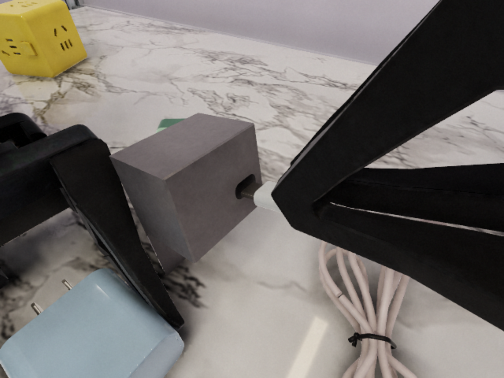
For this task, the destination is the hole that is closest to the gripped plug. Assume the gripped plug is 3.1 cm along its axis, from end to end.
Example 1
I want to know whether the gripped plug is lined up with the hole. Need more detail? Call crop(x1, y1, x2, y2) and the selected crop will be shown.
crop(200, 140, 300, 240)
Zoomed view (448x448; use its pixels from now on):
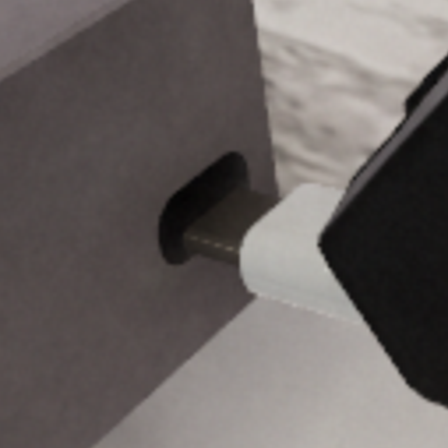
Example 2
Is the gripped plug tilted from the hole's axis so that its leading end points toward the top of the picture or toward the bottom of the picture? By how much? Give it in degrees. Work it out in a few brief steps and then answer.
Leading end at (213, 219)
10 mm back along its center line: (309, 244)
If it were straight, that would be at (311, 254)
The difference has a component of 9.4 px toward the top of the picture
At about 12.7 px/mm, that's 9.4 / 12.7 = 0.7 mm
Its tail end leans asin(0.7 / 10) = 4° that way, so its leading end points toward the bottom of the picture
=> Down, 4°
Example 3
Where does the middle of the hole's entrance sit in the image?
(205, 208)
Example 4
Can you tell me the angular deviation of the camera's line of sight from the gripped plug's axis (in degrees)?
51°
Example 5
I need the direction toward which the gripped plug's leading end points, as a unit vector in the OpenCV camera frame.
[-0.76, -0.19, 0.62]
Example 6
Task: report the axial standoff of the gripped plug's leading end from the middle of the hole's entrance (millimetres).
0.9 mm
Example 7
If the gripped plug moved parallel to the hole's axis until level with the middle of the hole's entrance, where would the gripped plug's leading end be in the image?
(205, 216)
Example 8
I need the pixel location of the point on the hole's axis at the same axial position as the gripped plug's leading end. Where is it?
(214, 211)
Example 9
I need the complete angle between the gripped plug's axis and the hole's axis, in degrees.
6°
